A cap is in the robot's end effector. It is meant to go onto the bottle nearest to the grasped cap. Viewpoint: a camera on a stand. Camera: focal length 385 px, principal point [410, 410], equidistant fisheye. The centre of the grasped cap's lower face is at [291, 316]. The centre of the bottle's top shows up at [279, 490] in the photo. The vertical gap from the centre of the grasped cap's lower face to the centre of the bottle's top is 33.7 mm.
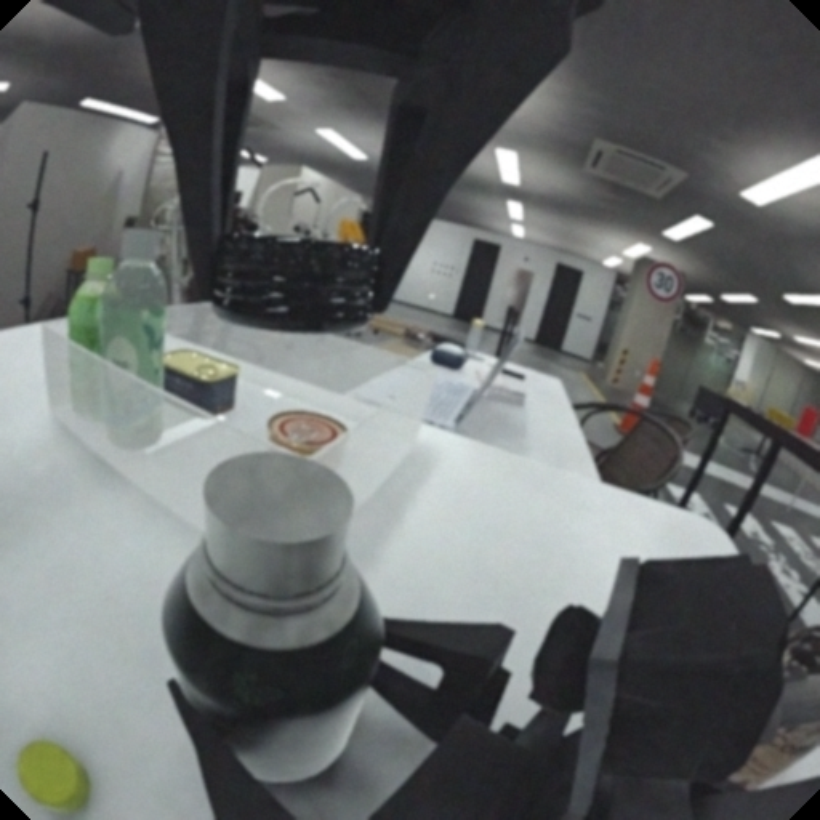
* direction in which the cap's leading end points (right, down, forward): [-0.17, 0.91, 0.38]
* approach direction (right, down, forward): [-0.24, 0.91, 0.34]
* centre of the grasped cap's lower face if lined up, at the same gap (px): [298, 337]
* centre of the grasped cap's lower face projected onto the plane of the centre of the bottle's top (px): [274, 443]
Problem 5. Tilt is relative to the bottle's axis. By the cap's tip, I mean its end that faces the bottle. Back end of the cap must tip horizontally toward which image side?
Right
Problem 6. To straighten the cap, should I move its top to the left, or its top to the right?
Top to the right
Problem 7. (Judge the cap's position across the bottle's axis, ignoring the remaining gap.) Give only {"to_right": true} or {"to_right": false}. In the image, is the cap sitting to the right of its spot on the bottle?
{"to_right": false}
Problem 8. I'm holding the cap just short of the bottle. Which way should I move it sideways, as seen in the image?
Right.
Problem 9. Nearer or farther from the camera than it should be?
farther
